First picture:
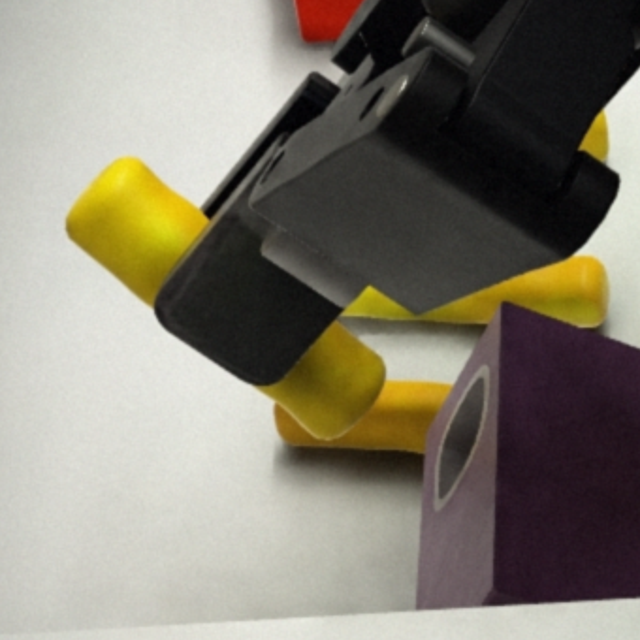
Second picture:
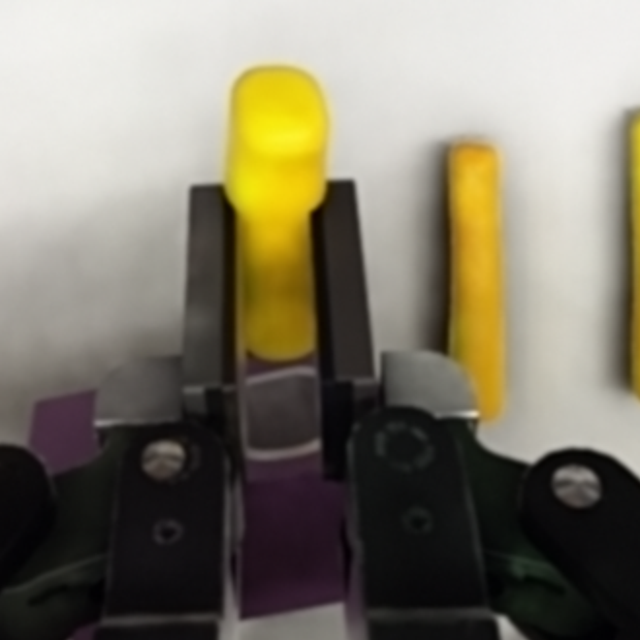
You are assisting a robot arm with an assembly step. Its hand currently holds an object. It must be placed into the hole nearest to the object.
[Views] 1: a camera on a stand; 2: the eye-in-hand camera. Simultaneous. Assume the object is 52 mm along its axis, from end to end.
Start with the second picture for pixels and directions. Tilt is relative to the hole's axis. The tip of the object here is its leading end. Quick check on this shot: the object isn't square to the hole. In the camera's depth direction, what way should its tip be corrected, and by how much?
Toward the camera, 18°
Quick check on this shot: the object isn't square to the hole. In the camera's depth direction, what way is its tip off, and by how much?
Away from the camera, 18°
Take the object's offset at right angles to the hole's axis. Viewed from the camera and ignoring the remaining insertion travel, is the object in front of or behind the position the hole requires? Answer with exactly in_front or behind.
behind
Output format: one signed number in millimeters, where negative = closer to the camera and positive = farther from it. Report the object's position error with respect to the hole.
2.6
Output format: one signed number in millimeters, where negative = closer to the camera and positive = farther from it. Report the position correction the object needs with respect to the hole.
-2.6
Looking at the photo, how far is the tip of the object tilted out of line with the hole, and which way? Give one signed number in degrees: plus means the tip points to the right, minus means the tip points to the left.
-9°
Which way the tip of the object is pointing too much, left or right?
It points too much to the left.
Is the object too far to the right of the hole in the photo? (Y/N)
Y
